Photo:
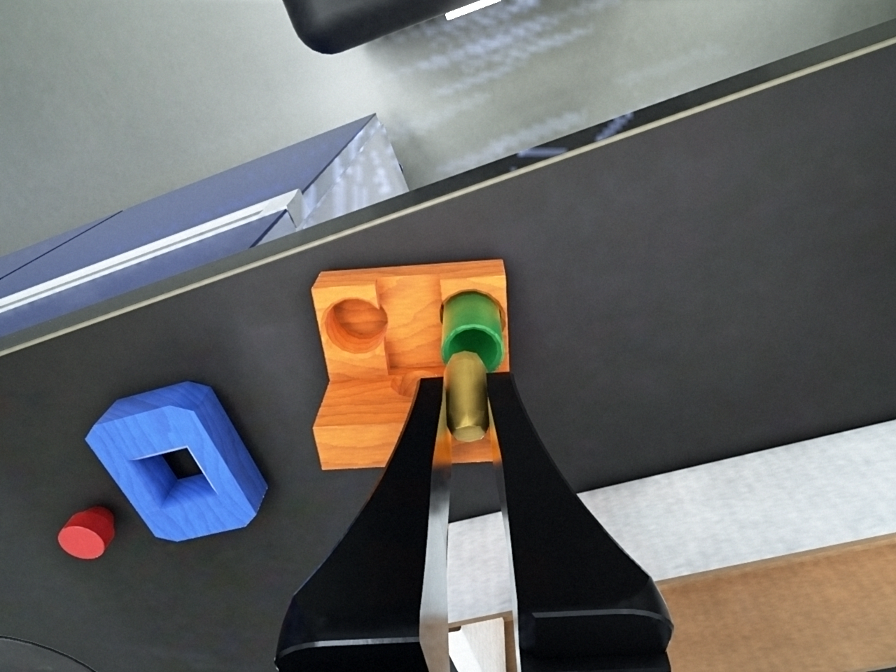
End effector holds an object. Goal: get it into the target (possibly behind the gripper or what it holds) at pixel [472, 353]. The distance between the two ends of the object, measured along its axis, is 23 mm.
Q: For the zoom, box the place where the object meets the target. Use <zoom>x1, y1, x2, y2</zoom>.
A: <zoom>390, 280, 580, 470</zoom>
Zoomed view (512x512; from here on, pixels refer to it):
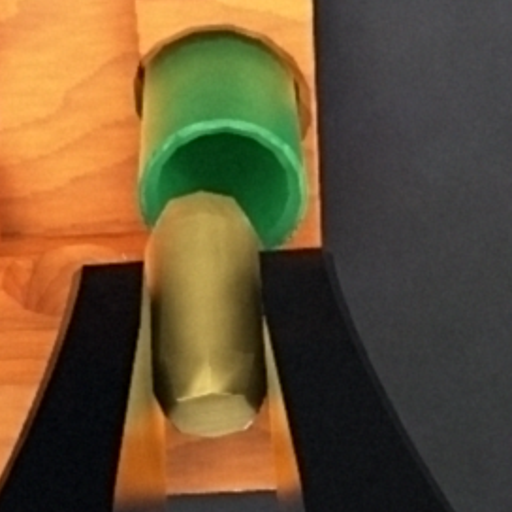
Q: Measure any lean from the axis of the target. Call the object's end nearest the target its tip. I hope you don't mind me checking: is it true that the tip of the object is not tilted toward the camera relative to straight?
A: No
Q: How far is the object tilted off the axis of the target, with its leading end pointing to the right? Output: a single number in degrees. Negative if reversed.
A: -1.4
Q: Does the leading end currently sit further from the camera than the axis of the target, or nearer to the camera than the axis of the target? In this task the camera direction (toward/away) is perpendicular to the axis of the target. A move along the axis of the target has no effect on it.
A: Nearer
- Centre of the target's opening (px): (222, 197)
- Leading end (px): (201, 215)
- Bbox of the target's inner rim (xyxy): [150, 133, 294, 258]
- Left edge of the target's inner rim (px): (149, 198)
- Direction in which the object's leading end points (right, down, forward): [-0.02, -0.79, 0.61]
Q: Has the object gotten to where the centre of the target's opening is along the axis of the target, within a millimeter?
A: No
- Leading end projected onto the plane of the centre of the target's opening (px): (201, 184)
